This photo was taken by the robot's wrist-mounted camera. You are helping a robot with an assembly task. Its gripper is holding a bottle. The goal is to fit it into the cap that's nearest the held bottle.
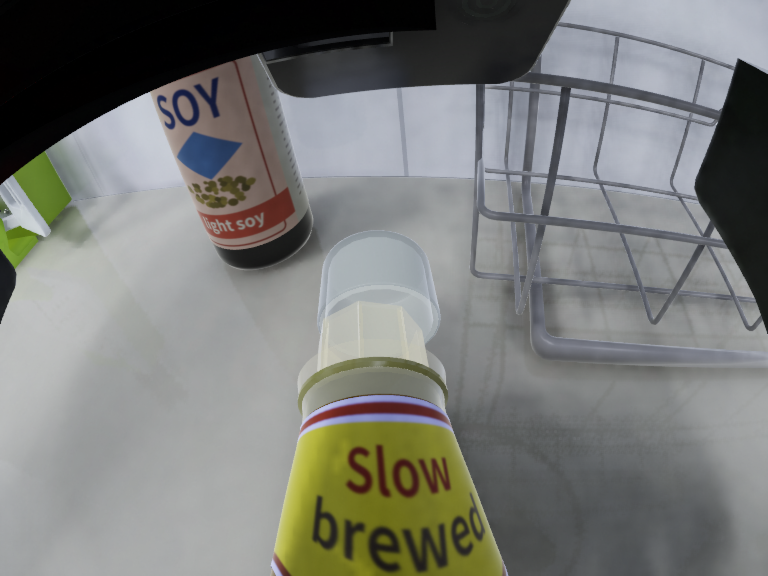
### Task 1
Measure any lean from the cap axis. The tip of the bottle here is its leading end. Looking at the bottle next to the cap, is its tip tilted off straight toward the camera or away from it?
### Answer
Its tip is tilted off away from the camera.

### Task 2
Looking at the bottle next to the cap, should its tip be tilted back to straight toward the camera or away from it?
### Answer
Its tip should be tilted back toward the camera.

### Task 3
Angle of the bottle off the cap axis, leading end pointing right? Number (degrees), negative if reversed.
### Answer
-1

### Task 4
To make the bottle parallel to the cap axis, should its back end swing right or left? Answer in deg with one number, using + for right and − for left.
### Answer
-1
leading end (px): (369, 338)
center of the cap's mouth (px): (379, 326)
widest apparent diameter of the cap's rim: 107 px
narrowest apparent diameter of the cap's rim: 66 px
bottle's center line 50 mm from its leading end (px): (383, 542)
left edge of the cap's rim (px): (324, 328)
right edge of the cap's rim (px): (433, 323)
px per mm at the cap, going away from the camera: 2.4
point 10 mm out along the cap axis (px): (380, 358)
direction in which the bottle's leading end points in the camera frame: [-0.07, -0.65, 0.75]
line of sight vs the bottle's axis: 48°
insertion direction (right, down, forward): [-0.05, -0.72, 0.69]
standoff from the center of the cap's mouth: 3.6 mm
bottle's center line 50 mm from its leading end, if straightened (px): (378, 546)
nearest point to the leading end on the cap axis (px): (379, 337)
